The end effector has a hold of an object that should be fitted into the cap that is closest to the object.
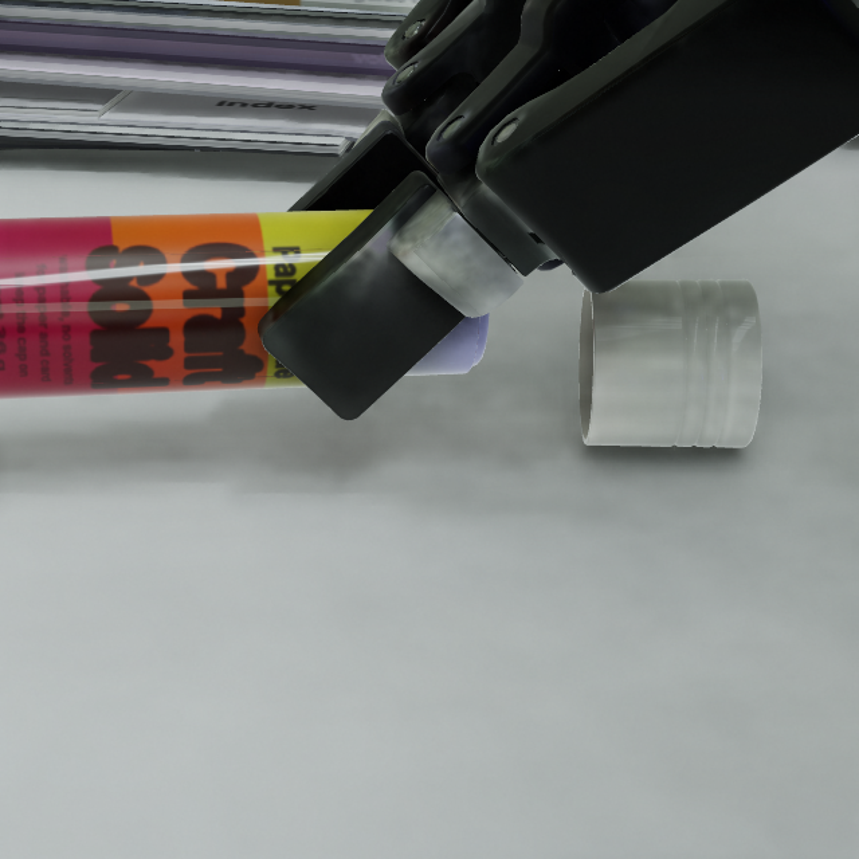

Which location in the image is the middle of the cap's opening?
[585, 362]
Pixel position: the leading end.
[474, 293]
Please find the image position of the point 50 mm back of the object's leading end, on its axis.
[178, 303]
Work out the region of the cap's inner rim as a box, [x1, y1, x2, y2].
[579, 284, 593, 439]
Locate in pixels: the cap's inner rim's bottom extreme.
[585, 439]
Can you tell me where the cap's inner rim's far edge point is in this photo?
[579, 360]
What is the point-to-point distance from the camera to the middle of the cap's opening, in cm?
34.0 cm
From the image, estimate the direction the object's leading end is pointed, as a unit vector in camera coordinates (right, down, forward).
[0.98, -0.05, 0.19]
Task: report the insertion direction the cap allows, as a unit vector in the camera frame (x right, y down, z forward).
[1.00, 0.01, 0.01]
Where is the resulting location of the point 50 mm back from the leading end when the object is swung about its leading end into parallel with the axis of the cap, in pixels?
[179, 291]
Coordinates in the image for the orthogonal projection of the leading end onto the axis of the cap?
[472, 361]
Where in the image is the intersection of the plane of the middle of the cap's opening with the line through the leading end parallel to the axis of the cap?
[591, 294]
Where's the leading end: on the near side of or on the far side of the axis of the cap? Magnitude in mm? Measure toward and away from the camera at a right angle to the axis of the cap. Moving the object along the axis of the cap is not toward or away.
Unclear from this view: somewhere between 14 mm to the near side and 3 mm to the near side. A closer look or another angle would help.
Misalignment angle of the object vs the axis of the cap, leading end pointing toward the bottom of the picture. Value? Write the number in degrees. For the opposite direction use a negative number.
-2
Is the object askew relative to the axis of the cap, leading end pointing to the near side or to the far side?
far side
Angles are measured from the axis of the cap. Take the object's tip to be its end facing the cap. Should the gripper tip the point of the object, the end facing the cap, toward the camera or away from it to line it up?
Toward the camera
